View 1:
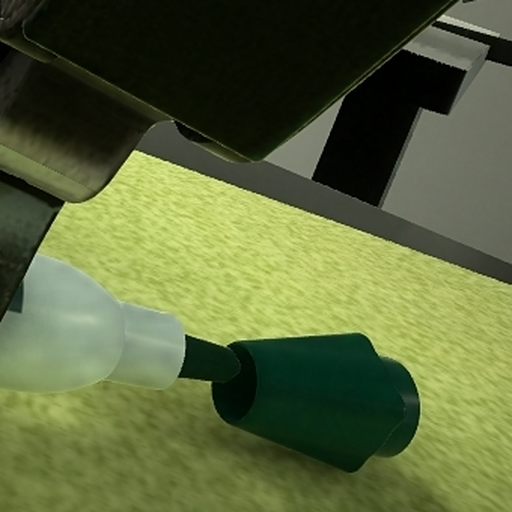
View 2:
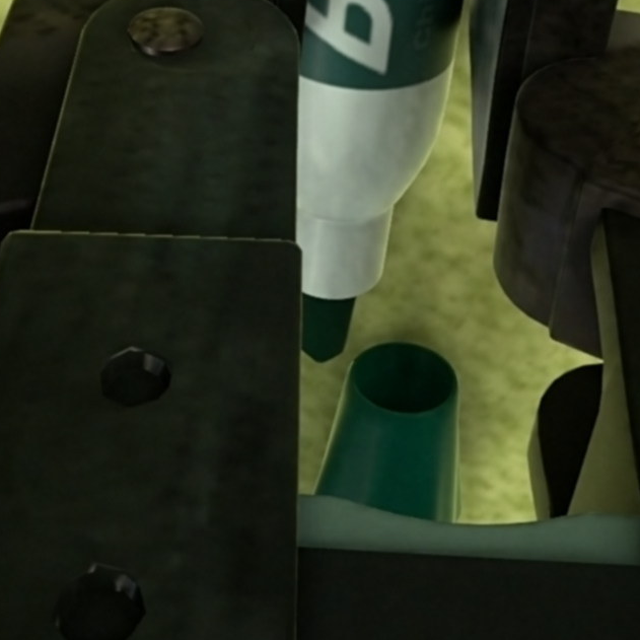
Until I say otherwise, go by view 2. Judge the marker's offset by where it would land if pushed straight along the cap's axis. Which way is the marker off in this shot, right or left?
It's off to the left.
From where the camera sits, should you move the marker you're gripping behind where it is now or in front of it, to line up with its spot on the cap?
Behind
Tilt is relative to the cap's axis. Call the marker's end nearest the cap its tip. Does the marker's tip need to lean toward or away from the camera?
It needs to lean toward the camera.
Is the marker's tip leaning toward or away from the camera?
It's leaning away from the camera.
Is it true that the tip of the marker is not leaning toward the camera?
Yes
